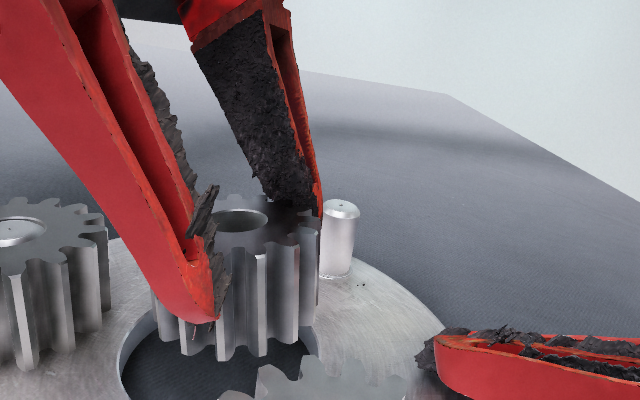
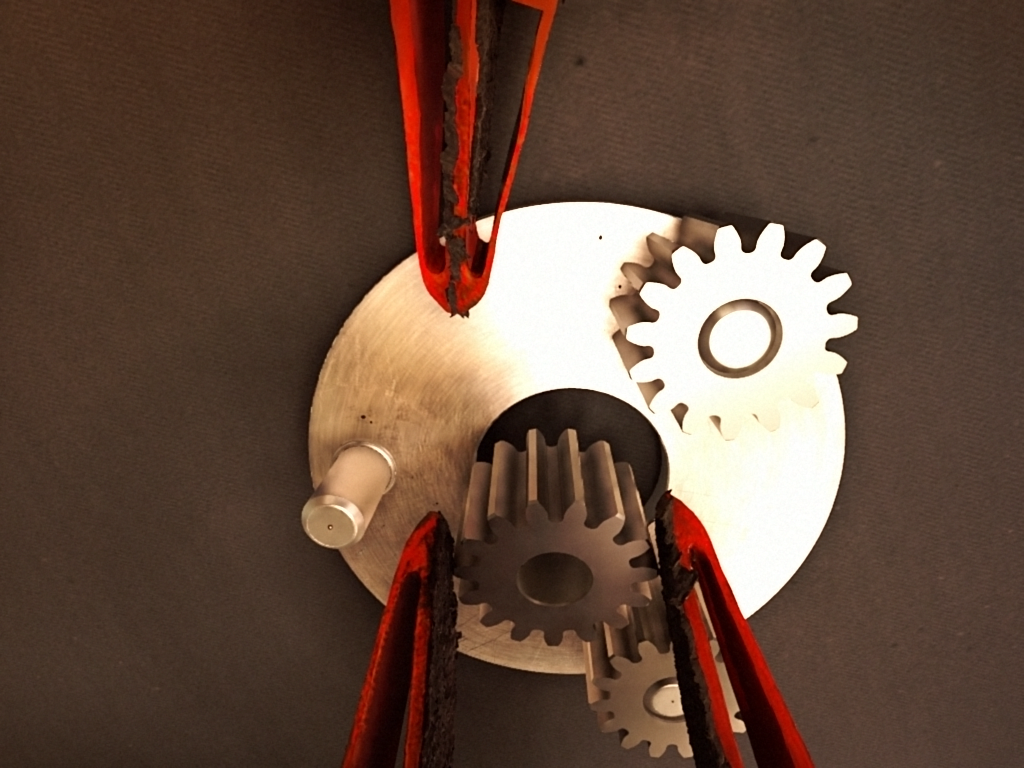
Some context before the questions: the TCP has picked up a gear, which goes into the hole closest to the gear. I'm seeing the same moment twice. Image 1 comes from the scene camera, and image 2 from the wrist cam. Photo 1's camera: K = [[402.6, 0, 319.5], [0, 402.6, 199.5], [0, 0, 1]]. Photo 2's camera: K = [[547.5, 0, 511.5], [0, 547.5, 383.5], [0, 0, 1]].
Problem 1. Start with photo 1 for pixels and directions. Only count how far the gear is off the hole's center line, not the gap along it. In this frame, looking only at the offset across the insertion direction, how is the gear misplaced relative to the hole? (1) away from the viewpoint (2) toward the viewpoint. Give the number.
1
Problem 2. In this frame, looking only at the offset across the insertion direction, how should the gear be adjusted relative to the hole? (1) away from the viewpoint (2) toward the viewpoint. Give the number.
2
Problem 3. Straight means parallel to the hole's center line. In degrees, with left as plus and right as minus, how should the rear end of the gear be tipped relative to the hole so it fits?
-6°
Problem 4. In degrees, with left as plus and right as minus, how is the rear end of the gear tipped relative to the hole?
+6°
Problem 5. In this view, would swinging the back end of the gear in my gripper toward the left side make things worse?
Yes
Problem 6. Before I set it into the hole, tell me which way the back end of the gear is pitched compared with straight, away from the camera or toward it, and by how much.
Away from the camera by 4°
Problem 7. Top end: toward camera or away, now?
away
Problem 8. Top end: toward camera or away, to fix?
toward
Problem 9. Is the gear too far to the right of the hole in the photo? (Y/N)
Y
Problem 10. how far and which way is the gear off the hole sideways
2.9 mm right
